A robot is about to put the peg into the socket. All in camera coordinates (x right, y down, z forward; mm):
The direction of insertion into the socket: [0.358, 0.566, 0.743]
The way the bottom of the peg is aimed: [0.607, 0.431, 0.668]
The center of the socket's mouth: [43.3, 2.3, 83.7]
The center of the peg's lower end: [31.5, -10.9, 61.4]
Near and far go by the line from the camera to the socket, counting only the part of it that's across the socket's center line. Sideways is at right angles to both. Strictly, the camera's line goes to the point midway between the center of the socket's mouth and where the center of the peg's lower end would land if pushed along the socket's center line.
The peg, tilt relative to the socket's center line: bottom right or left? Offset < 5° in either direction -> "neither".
Right

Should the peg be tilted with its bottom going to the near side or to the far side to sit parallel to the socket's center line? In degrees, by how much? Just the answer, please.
9° to the near side

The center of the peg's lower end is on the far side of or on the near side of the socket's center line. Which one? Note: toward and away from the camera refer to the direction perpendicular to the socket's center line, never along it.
Near side

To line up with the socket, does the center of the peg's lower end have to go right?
Yes
